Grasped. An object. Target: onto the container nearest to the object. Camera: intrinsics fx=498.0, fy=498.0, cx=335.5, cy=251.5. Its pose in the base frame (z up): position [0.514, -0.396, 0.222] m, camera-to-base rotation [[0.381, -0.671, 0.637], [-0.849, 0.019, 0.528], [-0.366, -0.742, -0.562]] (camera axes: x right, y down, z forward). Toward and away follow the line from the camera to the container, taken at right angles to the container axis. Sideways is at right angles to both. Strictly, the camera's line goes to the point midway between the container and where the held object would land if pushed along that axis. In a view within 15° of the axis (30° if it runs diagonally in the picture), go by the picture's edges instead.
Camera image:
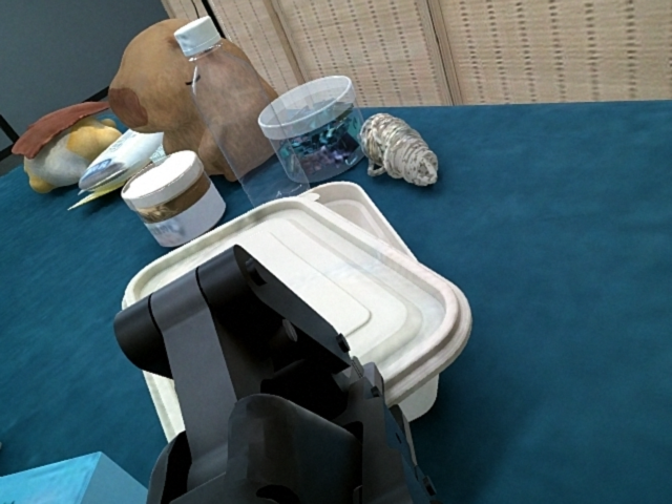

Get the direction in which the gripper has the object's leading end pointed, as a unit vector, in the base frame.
[-0.09, 0.07, -0.99]
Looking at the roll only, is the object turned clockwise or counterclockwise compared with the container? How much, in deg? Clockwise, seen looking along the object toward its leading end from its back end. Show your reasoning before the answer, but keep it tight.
Across its leading end, its midline runs from (144, 375) to (384, 237)
Matched to the container, that would run from (142, 352) to (399, 251)
So it's rolled about 15° counterclockwise
=> Counterclockwise, 15°
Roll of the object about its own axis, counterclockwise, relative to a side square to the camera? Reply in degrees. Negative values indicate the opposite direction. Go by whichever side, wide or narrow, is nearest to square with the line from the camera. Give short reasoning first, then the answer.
Across its leading end, its midline runs from (144, 375) to (384, 237)
Square to the camera, that would run from (141, 362) to (394, 245)
So it's rolled about 9° counterclockwise
=> 9
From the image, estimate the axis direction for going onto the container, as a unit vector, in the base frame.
[0.00, 0.00, -1.00]
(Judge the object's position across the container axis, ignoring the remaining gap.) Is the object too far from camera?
No
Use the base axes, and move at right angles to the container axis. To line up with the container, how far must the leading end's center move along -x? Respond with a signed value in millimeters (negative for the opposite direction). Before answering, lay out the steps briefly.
Move right ≈ 12.3 mm, along [0.75, -0.66, 0.00]
Move to the far side ≈ 27.1 mm, along [0.66, 0.75, 0.00]
x: 12.3 × 0.75 + 27.1 × 0.66 = 27.1 mm
=> -27.1
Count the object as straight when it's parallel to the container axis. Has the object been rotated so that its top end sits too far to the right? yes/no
yes
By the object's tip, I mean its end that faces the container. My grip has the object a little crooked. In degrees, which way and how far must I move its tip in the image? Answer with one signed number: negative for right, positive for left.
-6°
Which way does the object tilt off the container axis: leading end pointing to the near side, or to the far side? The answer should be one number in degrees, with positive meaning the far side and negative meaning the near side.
-1
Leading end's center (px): (273, 301)
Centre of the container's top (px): (290, 284)
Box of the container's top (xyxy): [184, 182, 442, 449]
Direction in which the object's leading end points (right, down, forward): [0.27, 0.80, 0.54]
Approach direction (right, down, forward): [0.37, 0.74, 0.56]
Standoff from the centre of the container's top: 15.3 mm
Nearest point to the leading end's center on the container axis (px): (278, 264)
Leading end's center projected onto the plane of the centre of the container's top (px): (286, 321)
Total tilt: 6°
